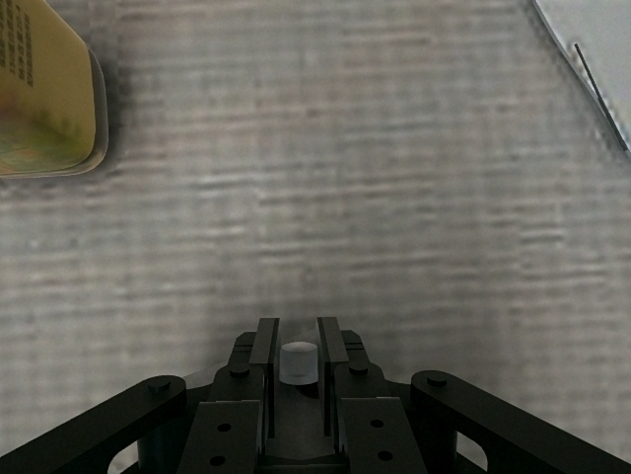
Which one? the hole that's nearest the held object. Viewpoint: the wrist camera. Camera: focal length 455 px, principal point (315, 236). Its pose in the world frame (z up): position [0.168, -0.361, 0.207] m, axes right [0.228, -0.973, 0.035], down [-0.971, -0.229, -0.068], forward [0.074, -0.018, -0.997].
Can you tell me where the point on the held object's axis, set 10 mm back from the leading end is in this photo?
(299, 348)

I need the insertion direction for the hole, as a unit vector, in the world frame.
[-0.84, -0.22, -0.49]

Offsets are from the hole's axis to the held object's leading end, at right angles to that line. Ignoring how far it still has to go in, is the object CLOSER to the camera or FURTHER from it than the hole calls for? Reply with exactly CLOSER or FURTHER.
CLOSER

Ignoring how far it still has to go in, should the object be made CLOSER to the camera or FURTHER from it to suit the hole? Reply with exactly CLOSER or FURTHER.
FURTHER

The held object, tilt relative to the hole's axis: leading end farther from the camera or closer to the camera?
Closer

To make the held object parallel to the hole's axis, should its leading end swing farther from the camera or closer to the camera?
Farther

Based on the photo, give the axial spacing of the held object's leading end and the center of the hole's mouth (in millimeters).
3.8

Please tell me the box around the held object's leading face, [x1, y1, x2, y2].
[278, 371, 320, 385]

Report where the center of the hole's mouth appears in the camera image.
(318, 381)

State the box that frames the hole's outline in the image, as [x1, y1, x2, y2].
[296, 366, 340, 397]

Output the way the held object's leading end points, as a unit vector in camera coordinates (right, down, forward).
[0.00, 1.00, 0.04]

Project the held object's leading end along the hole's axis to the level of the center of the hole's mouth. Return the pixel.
(299, 386)

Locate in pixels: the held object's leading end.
(299, 377)

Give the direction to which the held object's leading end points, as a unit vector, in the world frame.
[-0.97, -0.23, -0.10]

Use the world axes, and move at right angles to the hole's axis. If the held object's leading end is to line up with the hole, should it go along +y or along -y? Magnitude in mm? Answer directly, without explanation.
6.2 mm -y
